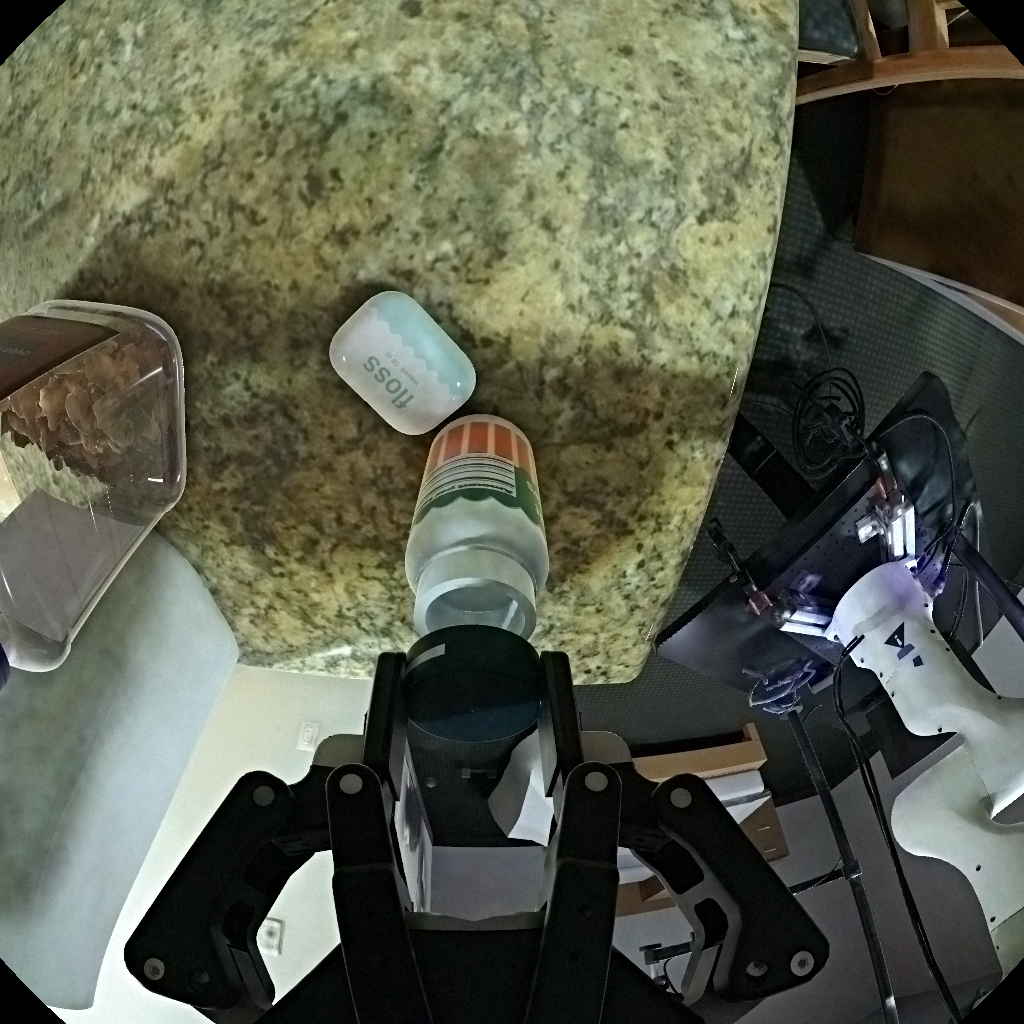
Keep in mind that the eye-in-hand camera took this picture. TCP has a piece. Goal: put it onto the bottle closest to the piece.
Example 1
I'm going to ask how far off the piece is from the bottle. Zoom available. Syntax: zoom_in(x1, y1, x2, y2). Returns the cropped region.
zoom_in(350, 520, 600, 770)
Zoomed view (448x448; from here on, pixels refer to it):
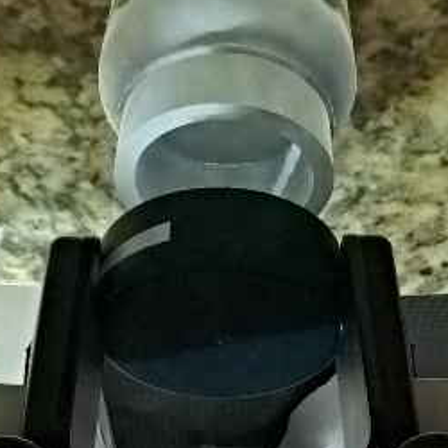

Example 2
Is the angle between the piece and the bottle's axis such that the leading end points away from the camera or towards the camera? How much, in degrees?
Away, 2°

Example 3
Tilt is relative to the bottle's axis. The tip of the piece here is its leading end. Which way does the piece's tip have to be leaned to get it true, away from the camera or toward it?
Toward

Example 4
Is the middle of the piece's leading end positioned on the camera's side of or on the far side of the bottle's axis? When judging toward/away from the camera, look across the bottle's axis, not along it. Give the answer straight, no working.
Far side

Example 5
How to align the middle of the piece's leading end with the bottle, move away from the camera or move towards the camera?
Towards

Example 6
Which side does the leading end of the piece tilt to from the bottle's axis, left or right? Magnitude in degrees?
Left, 1°
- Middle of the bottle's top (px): (223, 184)
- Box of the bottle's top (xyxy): [113, 104, 333, 249]
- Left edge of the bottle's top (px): (112, 180)
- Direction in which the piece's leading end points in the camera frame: [-0.06, -0.54, 0.84]
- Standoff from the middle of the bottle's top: 14.7 mm
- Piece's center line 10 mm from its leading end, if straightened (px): (219, 319)
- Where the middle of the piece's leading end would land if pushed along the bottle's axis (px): (221, 201)
